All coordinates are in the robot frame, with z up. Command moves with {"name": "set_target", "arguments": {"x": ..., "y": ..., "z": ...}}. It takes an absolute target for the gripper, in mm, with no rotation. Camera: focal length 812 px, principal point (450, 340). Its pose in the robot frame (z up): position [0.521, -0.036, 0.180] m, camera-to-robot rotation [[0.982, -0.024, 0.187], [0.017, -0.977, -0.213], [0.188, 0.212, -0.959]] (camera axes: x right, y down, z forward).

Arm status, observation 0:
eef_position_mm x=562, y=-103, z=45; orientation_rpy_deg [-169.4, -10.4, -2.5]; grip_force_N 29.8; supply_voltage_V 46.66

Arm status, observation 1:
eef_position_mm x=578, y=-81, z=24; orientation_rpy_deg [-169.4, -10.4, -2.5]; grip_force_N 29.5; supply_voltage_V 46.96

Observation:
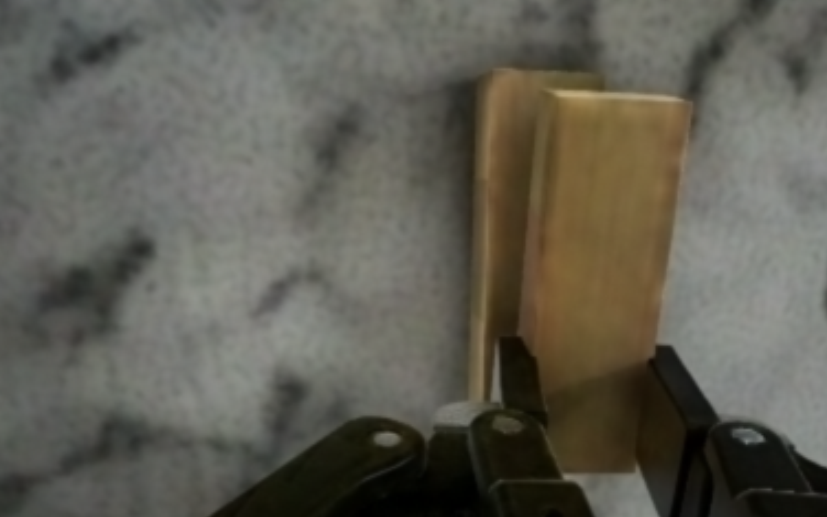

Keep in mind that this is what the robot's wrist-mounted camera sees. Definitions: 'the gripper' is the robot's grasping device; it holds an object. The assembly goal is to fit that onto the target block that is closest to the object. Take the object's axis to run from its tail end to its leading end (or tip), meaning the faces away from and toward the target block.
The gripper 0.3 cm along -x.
{"name": "set_target", "arguments": {"x": 575, "y": -81, "z": 24}}

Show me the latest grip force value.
29.5 N

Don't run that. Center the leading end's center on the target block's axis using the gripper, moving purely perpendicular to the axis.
{"name": "set_target", "arguments": {"x": 572, "y": -77, "z": 24}}
